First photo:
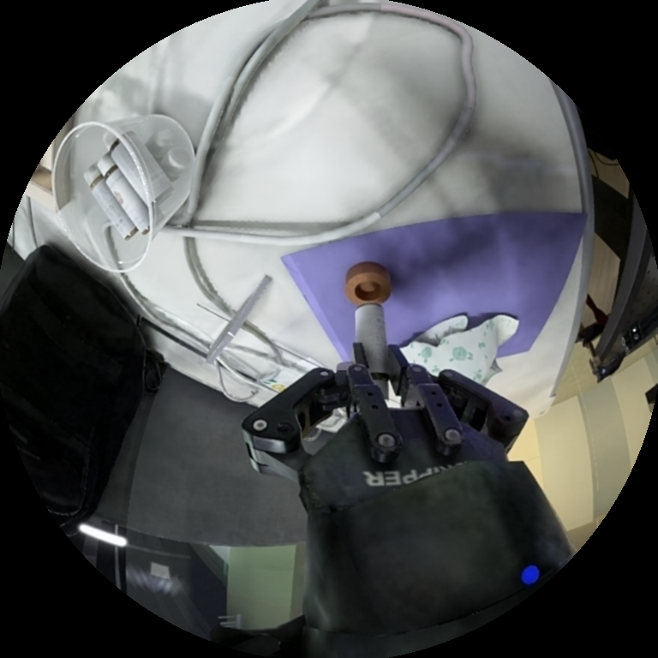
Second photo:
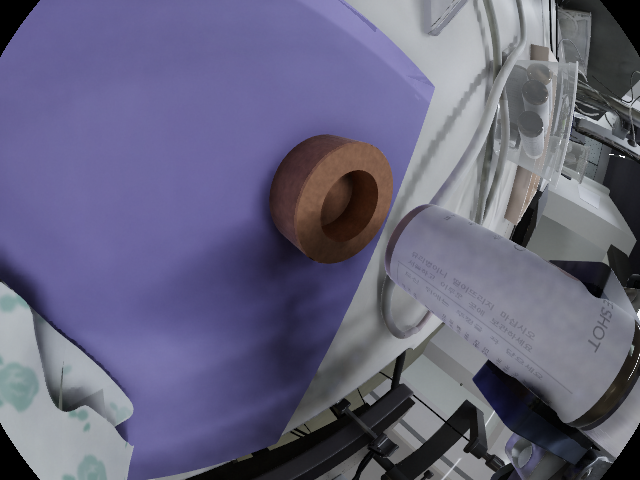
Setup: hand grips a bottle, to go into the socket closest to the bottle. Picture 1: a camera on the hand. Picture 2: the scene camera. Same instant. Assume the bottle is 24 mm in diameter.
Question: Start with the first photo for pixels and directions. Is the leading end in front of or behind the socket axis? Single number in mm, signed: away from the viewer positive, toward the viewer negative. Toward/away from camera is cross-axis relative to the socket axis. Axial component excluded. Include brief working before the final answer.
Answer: The first photo: leading end at [369, 309], socket at [368, 291]
The second photo: leading end at [413, 242], socket at [351, 207]
Let g be the gap along the axis, d the offset away from the first photo's camera, and s the offset to the right in the first photo
s ≈ 0.2 mm
In the first photo it looks 15.0 mm out along the axis: 0.68 g + 0.73 d = 15.0
In the second photo it looks 19.6 mm out along the axis: 0.76 g - 0.65 d = 19.6
Solving: g = 24.1 mm, d = -1.9 mm
Answer: -1.9

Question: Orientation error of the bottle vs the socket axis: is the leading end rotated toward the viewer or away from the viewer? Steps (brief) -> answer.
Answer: Leading end at [369, 309]
50 mm back along its center line: [372, 367]
If it were straight, that would be at [371, 362]
The difference has a component of 5.2 px away from the viewer
At about 0.67 px/mm, that's 5.2 / 0.67 = 7.8 mm
Its tail end leans asin(7.8 / 50) = 9° that way, so its leading end points toward the viewer
Answer: Toward

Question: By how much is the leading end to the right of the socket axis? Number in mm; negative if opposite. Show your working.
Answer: Leading end at [369, 309], socket at [368, 291]
Gap along the axis ≈ 24.1 mm
Pushed straight in, it lands at [368, 289]
Its miss has a component of 0.2 px to the right
Scale that way ≈ 1.11 px/mm
Offset = 0.2 / 1.11 = 0.2 mm
Answer: 0.2
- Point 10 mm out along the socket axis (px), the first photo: [368, 299]
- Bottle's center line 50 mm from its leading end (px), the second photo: [573, 350]
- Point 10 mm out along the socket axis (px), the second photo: [374, 219]
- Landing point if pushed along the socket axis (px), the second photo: [355, 209]
